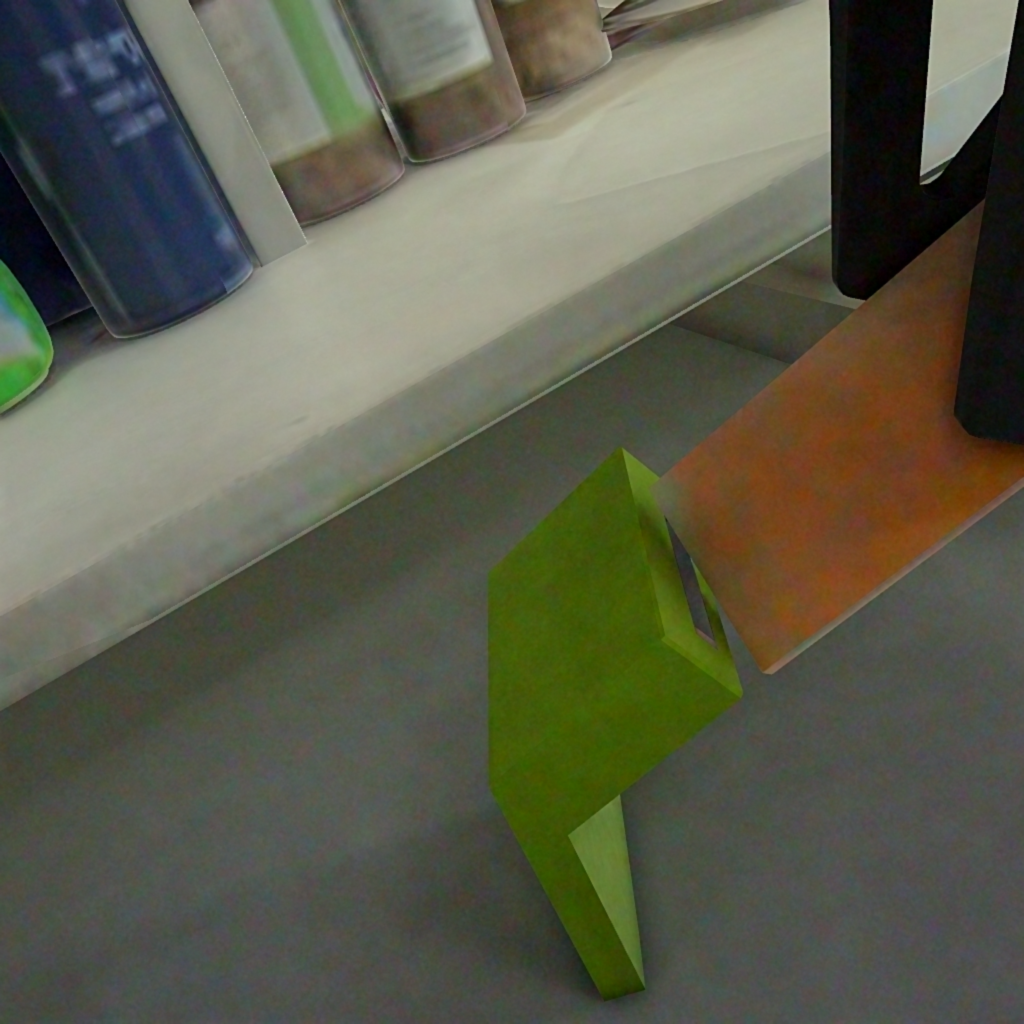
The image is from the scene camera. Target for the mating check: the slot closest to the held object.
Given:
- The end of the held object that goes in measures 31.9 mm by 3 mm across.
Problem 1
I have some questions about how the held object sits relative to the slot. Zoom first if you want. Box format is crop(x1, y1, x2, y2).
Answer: crop(494, 240, 1024, 770)
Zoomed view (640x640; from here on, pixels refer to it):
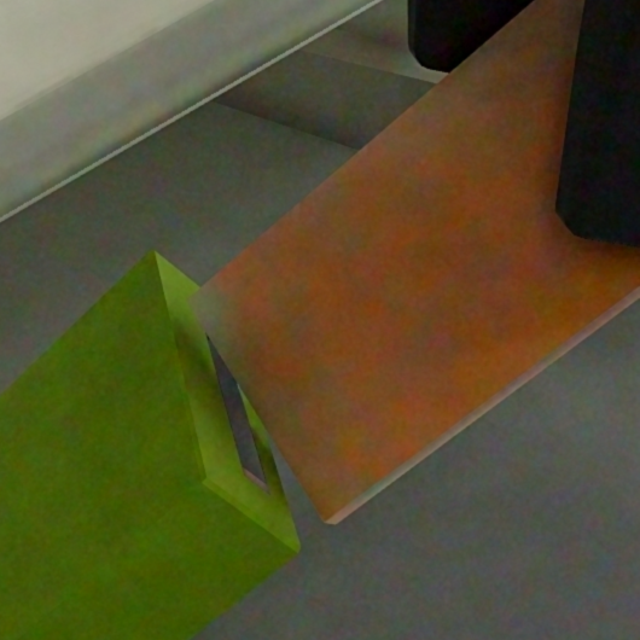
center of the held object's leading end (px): (255, 408)
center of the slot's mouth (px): (230, 391)
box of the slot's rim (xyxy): [200, 312, 266, 484]
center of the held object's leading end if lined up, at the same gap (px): (243, 380)
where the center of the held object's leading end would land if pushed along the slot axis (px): (242, 419)
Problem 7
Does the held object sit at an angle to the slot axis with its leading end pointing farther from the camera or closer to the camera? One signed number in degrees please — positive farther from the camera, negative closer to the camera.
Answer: 0
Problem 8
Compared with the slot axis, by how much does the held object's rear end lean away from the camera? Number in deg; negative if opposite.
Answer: 0
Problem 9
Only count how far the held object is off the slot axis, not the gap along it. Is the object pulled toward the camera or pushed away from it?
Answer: pulled
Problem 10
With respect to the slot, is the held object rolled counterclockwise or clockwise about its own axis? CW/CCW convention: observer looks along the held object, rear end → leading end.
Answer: counterclockwise
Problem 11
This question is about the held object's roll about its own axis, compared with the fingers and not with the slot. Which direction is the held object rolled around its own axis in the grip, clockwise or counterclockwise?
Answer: counterclockwise
